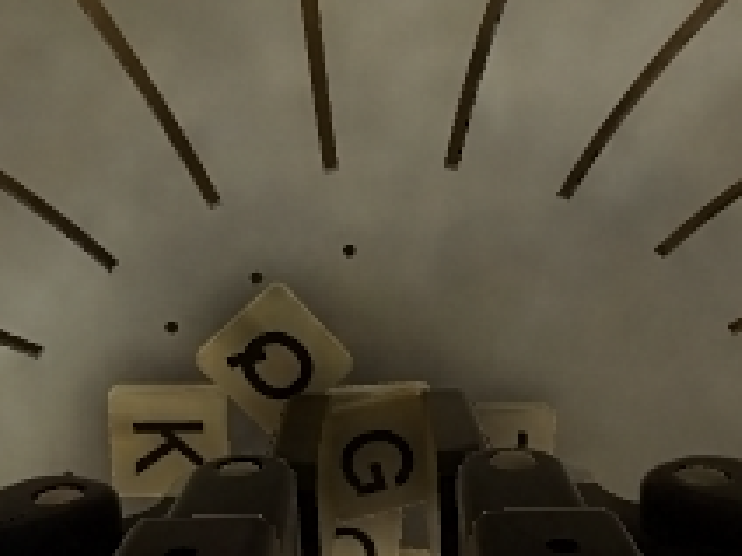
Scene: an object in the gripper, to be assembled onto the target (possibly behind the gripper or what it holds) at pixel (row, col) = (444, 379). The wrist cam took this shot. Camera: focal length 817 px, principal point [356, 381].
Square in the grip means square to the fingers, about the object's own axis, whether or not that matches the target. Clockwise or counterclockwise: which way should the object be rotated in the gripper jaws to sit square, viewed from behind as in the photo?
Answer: Clockwise
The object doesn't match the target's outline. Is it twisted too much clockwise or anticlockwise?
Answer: anticlockwise
